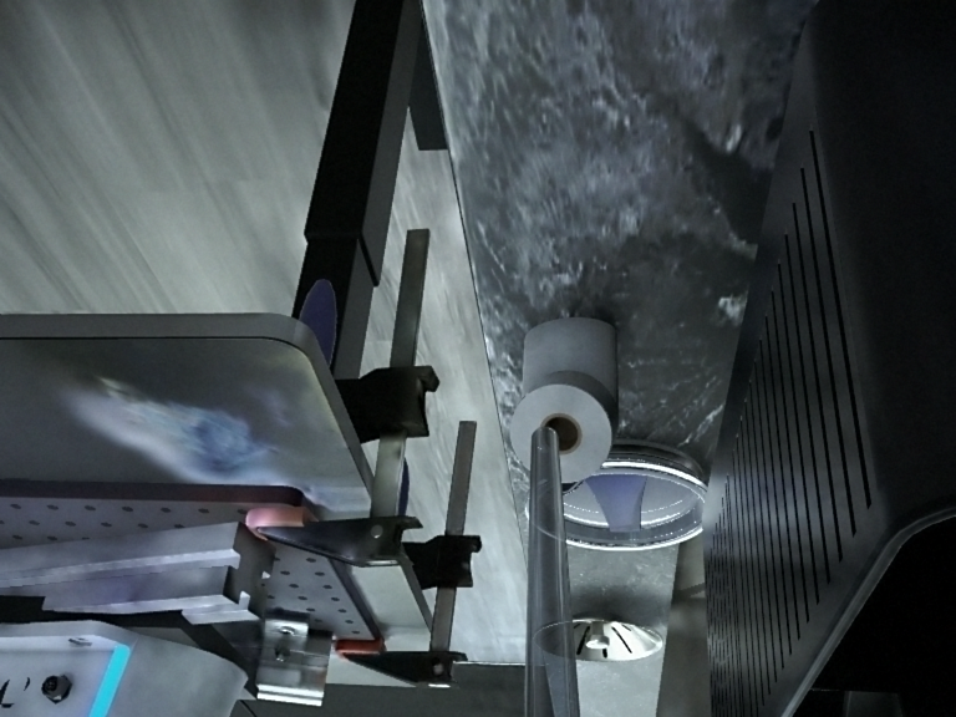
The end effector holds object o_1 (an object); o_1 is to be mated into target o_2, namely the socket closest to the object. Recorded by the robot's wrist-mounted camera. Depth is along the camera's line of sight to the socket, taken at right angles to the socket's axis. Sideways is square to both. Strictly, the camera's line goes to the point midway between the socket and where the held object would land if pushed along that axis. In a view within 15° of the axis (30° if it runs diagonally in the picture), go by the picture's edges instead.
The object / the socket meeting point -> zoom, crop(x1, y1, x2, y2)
crop(510, 380, 640, 510)
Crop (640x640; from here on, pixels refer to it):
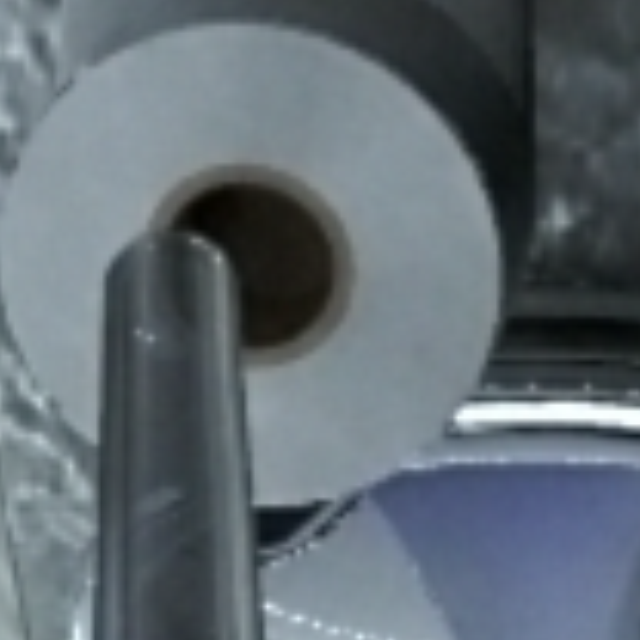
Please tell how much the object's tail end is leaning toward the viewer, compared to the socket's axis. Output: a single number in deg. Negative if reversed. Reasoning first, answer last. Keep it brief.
Leading end at (169, 293)
50 mm back along its center line: (175, 516)
If it were straight, that would be at (12, 545)
The difference has a component of 103.1 px toward the viewer
At about 15.52 px/mm, that's 103.1 / 15.52 = 6.6 mm
Its tail end leans asin(6.6 / 50) = 8° that way, so its leading end points away from the viewer
=> 8
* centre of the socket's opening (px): (246, 266)
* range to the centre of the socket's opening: 33.6 cm
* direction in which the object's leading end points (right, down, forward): [0.06, -0.18, 0.98]
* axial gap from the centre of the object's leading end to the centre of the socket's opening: 6.9 mm
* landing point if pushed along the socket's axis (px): (187, 264)
